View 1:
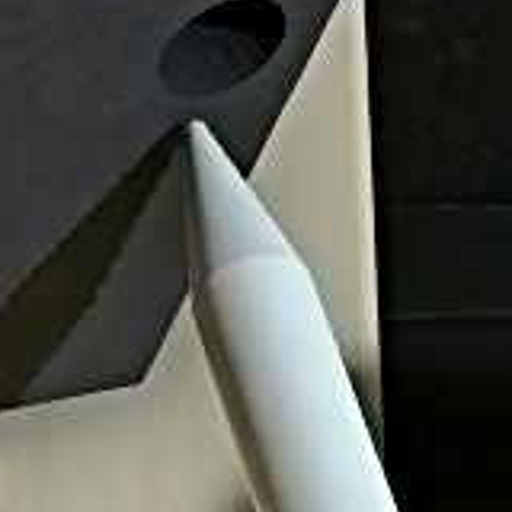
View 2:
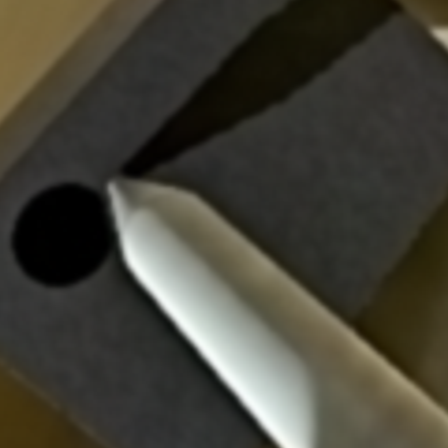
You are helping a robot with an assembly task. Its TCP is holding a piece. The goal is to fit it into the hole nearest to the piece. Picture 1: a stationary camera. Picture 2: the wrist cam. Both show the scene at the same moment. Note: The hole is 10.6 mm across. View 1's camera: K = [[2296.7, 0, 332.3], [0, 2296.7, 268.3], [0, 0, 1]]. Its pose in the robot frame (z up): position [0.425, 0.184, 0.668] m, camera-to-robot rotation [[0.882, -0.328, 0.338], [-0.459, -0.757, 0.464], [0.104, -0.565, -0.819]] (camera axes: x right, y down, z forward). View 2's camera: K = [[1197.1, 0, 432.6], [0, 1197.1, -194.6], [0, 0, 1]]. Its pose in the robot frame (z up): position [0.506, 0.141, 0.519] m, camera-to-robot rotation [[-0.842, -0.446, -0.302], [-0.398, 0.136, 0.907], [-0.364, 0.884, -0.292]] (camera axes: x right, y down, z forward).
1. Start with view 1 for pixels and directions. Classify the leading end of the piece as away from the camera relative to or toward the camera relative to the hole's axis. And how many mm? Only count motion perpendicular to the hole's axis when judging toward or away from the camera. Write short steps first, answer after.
View 1: leading end at (192, 125), hole at (222, 48)
View 2: leading end at (115, 183), hole at (64, 234)
Let g be the gap along the axis, d the offset away from view 1's camera, and s the offset to the right in view 1
s ≈ -4.9 mm
In view 1 it looks 3.8 mm out along the axis: 0.83 g + 0.56 d + 0.01 s = 3.8
In view 2 it looks -1.3 mm out along the axis: 0.22 g - 0.81 d - 0.55 s = -1.3
Solving: g = 1.1 mm, d = 5.2 mm
So: away, 5.2 mm
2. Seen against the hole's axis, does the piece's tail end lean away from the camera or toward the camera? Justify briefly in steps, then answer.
If it were straight, the piece would be seen about 57° from end-on
It's seen about 49° from end-on
Its tail end leans 57 - 49 = 8° toward the camera, so its leading end points away from the camera
So: toward
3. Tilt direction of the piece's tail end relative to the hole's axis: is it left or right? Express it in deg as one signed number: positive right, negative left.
-8
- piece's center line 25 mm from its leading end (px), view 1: (282, 383)
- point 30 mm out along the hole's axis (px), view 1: (415, 363)
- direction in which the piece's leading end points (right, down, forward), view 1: [-0.29, -0.75, 0.59]
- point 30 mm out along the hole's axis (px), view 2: (107, 302)
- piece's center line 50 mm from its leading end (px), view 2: (318, 388)
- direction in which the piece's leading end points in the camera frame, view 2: [-0.52, -0.03, 0.85]
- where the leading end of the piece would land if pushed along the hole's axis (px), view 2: (114, 181)
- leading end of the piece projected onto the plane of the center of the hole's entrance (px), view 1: (186, 115)
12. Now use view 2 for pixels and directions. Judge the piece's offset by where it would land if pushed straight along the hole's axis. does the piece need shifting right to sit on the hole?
no
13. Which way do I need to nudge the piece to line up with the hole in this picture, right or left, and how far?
Left, 5.0 mm
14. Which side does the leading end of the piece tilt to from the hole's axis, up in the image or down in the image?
up
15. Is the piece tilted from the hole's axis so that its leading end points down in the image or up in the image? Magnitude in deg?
up, 9 degrees
